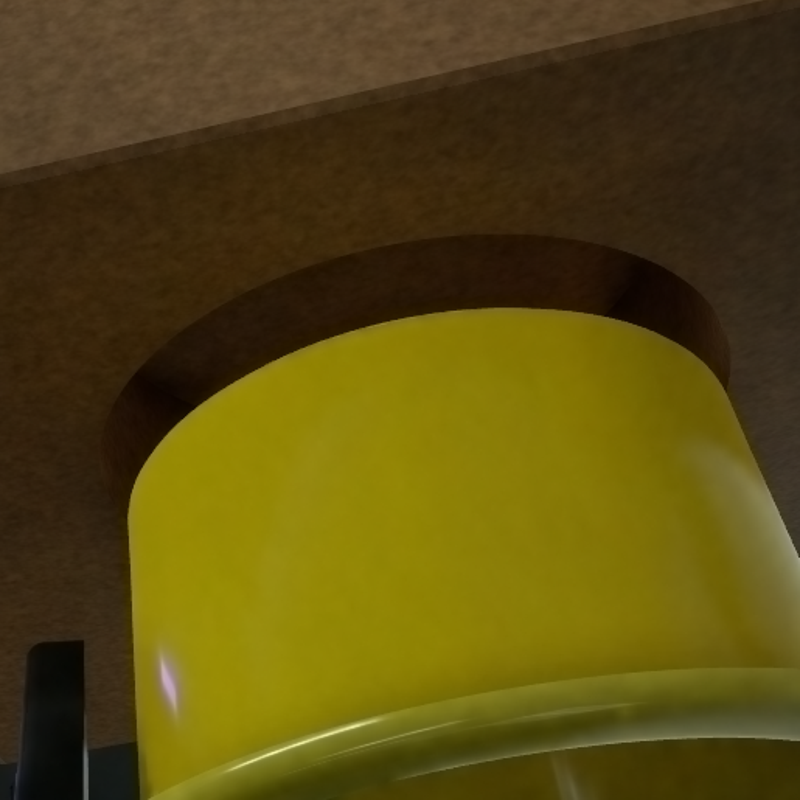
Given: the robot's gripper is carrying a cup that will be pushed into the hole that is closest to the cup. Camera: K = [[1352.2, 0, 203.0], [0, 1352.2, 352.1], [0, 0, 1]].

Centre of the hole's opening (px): (411, 440)
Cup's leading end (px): (421, 474)
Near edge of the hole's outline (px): (369, 249)
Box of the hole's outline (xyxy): [99, 235, 730, 582]
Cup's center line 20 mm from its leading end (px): (457, 631)
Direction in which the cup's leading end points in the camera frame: [-0.10, -0.81, 0.58]
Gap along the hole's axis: 7.0 mm
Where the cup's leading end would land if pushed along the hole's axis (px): (410, 425)

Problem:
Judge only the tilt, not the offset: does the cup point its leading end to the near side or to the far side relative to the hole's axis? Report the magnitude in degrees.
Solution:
1° to the near side

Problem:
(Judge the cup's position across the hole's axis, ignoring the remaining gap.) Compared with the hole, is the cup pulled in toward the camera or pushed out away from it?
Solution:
Pulled in
